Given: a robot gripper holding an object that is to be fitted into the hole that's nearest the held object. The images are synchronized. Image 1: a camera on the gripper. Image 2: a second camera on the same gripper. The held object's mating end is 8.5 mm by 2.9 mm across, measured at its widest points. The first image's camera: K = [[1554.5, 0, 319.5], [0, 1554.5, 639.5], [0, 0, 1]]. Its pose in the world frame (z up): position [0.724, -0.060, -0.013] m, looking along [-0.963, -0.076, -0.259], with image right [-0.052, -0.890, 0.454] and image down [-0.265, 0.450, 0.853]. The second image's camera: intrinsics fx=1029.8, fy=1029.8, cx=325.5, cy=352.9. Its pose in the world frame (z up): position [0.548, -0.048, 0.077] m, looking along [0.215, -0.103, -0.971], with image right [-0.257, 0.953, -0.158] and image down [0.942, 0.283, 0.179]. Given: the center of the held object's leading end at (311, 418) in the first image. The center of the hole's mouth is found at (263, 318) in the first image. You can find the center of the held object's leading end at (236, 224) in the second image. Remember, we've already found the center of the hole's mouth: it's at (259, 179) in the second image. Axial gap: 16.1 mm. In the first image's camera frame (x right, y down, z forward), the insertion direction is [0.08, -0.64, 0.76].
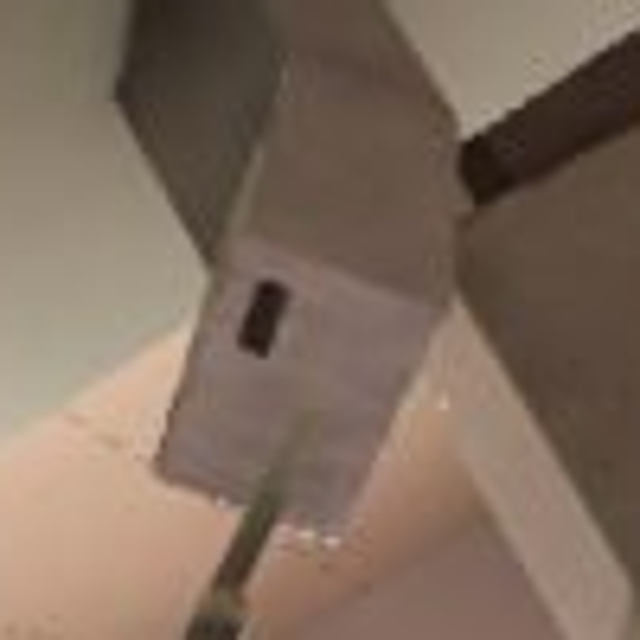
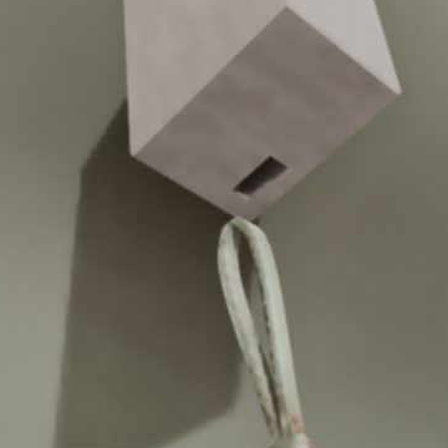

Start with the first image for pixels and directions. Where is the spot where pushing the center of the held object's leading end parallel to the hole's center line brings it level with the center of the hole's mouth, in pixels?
(323, 344)

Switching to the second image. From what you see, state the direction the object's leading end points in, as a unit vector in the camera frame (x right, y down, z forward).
[-0.23, -0.84, 0.49]

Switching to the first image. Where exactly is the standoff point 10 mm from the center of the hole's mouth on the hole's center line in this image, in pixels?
(253, 362)

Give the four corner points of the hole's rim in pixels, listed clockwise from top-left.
(260, 276), (294, 289), (266, 358), (233, 346)

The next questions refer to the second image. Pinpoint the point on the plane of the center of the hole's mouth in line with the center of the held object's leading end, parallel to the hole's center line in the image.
(227, 155)

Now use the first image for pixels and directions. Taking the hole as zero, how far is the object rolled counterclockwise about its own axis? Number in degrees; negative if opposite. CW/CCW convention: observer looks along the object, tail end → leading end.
-1

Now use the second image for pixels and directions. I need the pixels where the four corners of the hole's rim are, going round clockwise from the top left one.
(231, 190), (270, 155), (287, 167), (249, 201)

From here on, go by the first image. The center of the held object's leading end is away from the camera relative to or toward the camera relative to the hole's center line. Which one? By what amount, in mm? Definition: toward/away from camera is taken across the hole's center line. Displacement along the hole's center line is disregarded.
1.8 mm away

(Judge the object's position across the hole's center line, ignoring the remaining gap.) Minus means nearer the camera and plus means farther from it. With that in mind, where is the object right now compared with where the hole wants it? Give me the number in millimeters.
+1.8 mm

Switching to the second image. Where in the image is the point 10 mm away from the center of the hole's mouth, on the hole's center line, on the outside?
(265, 220)

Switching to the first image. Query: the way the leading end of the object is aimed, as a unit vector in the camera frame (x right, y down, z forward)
[0.22, -0.57, 0.79]

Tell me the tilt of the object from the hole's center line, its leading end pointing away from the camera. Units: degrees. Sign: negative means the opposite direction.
3

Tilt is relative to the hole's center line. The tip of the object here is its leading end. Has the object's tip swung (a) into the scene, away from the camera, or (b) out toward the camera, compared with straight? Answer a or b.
a

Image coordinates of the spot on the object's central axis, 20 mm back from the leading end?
(266, 509)

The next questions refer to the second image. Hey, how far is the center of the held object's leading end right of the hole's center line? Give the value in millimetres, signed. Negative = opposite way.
-4.8

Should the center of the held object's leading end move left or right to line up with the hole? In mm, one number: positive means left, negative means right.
-4.8
